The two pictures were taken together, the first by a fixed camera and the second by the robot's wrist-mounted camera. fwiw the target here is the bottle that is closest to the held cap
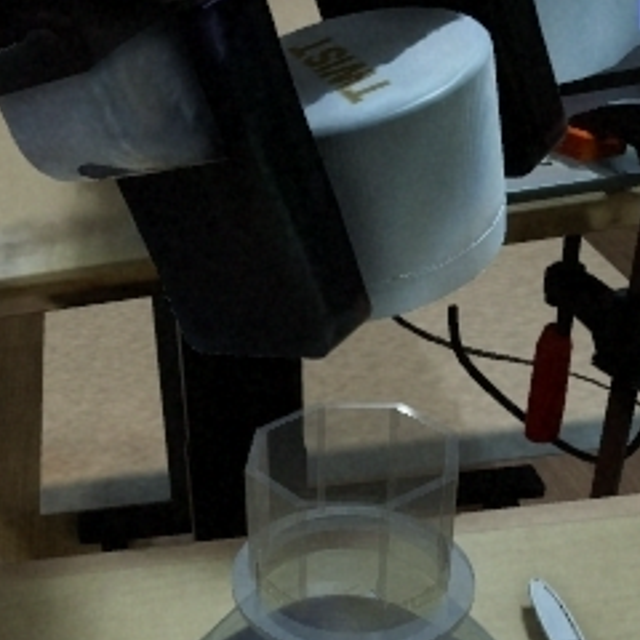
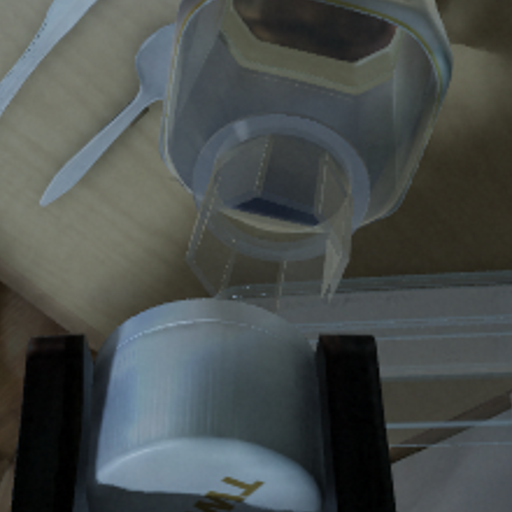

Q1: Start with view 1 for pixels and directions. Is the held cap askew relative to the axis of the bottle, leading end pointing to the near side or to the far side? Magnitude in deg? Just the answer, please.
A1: 8 degrees to the far side
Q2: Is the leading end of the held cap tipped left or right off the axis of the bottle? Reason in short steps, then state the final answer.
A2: Leading end at (357, 245)
20 mm back along its center line: (339, 81)
If it were straight, that would be at (360, 68)
The difference has a component of 20.7 px left
At about 10.06 px/mm, that's 20.7 / 10.06 = 2.1 mm
Its rear end leans asin(2.1 / 20) = 6° that way, so its leading end points right
Answer: right
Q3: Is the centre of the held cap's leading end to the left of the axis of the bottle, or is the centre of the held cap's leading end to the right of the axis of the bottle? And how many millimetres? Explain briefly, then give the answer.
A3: Leading end at (357, 245), bottle at (350, 451)
Gap along the axis ≈ 24.9 mm
Pushed straight on, it lands at (353, 426)
Its miss has a component of 2.7 px right
Scale that way ≈ 8.28 px/mm
Offset = 2.7 / 8.28 = 0.3 mm
Answer: 0.3 mm right
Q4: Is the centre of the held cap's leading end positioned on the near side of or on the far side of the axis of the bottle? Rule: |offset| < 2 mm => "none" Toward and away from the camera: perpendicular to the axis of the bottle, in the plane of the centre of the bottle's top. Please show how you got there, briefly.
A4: View 1: leading end at (357, 245), bottle at (350, 451)
View 2: leading end at (204, 383), bottle at (265, 259)
Let g be the gap along the axis, d the offset away from view 1's camera, and s the offset to the right in view 1
s ≈ 0.3 mm
In view 1 it looks 24.3 mm out along the axis: 0.84 g + 0.54 d = 24.3
In view 2 it looks -4.7 mm across the axis (right is positive): -0.75 d - 0.67 s = -4.7
Solving: g = 25.1 mm, d = 6.0 mm
Answer: far side
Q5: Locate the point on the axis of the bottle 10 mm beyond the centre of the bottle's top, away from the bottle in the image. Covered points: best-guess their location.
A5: (351, 382)
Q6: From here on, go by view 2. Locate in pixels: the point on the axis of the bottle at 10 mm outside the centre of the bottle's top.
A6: (257, 300)
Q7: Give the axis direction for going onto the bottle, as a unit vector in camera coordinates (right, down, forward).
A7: [0.18, -0.72, 0.67]
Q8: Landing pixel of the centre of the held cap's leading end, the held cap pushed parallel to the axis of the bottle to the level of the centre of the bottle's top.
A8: (233, 271)
